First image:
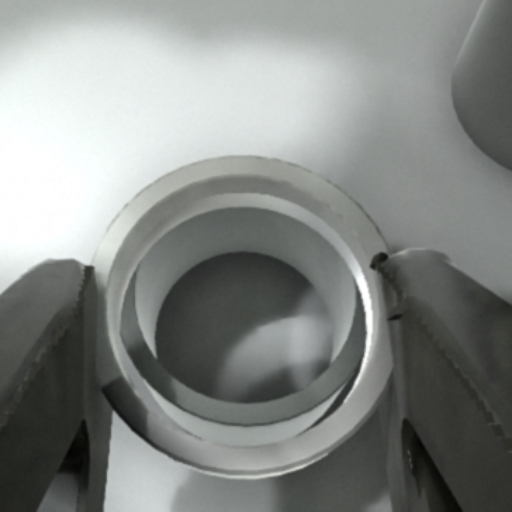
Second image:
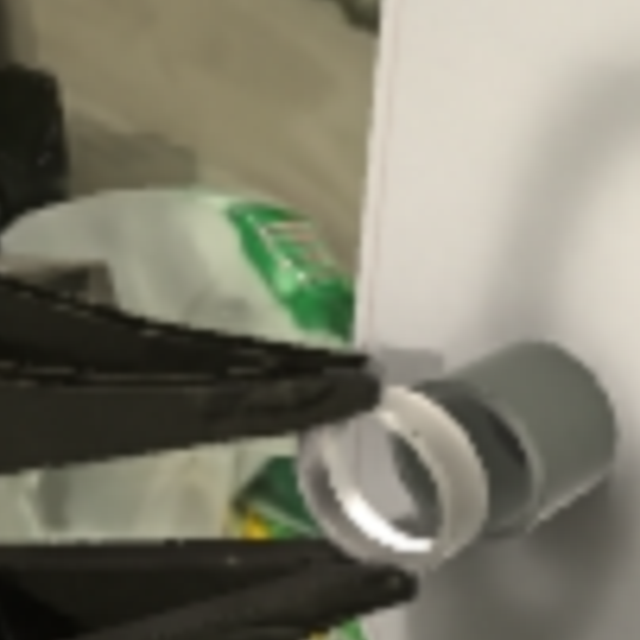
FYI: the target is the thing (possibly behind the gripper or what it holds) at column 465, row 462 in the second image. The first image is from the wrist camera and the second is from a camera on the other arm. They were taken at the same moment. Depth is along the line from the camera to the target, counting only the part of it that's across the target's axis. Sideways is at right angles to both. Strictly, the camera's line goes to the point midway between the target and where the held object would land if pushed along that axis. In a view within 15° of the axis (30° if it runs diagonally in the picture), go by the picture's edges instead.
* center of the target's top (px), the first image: (244, 289)
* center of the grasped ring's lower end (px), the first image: (242, 323)
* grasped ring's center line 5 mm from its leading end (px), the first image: (241, 310)
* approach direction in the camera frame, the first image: [0.06, 0.39, 0.92]
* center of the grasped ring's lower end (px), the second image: (410, 471)
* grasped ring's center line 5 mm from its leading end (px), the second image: (386, 483)
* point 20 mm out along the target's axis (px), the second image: (376, 512)
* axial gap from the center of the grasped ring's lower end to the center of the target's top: 6.2 mm
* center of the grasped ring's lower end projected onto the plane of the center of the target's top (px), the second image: (436, 457)
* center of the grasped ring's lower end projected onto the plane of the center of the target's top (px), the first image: (242, 338)
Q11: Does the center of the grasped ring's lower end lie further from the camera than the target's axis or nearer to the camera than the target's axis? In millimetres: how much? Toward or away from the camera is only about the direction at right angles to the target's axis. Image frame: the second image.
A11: further, 4.0 mm
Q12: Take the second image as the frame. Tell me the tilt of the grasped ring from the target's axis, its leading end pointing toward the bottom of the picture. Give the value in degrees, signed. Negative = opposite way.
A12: 1
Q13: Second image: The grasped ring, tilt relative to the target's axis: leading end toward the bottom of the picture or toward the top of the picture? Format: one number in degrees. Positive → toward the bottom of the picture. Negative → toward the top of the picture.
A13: 1
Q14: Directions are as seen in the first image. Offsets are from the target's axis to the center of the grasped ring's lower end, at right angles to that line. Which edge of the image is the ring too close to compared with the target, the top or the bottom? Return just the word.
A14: bottom
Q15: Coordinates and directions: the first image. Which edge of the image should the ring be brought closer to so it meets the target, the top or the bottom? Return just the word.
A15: top
